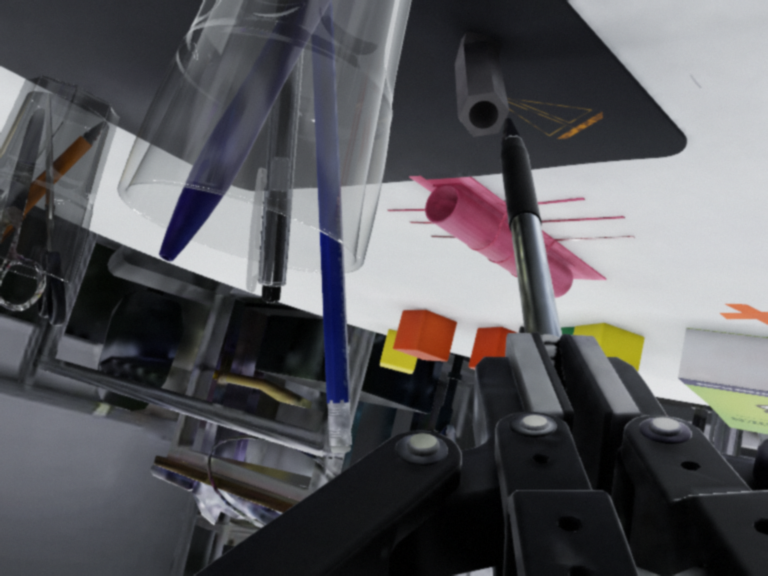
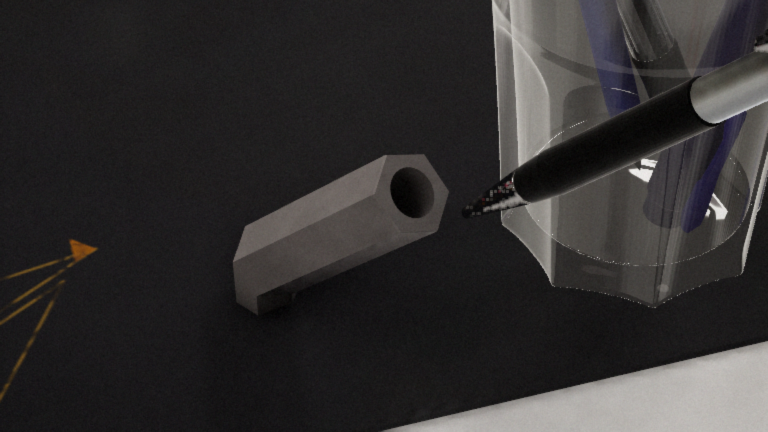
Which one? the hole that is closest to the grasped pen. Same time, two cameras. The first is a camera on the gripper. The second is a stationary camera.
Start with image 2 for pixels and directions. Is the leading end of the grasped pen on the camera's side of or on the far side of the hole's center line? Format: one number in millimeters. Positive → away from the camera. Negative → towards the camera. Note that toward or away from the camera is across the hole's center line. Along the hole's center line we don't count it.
-3.3

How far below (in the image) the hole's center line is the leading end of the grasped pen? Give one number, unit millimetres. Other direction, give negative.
7.9

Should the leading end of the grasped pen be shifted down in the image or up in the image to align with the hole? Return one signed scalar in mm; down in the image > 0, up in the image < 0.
-7.9

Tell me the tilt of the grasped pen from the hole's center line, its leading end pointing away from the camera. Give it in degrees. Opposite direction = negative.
0

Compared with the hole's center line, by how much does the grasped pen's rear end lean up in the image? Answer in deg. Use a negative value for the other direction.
1

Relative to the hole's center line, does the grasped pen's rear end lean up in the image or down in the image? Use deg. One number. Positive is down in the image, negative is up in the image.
-1

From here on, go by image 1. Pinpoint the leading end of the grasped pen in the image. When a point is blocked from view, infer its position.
[508, 120]

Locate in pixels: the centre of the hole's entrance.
[483, 114]

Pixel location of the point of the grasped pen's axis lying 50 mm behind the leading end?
[520, 192]

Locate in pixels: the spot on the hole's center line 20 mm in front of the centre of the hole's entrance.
[486, 138]

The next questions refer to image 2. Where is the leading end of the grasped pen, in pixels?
[465, 213]

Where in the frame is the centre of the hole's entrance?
[412, 192]

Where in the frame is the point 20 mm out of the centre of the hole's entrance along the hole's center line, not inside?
[471, 165]

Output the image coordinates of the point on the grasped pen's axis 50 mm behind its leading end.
[635, 134]

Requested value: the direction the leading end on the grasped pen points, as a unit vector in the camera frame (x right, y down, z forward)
[-0.54, 0.26, 0.80]

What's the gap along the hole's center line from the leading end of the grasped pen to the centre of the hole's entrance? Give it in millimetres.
16.6 mm

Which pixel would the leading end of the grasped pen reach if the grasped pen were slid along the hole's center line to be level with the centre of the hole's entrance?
[416, 234]

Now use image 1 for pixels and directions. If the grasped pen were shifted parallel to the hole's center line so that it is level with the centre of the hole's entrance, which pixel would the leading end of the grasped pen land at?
[504, 102]
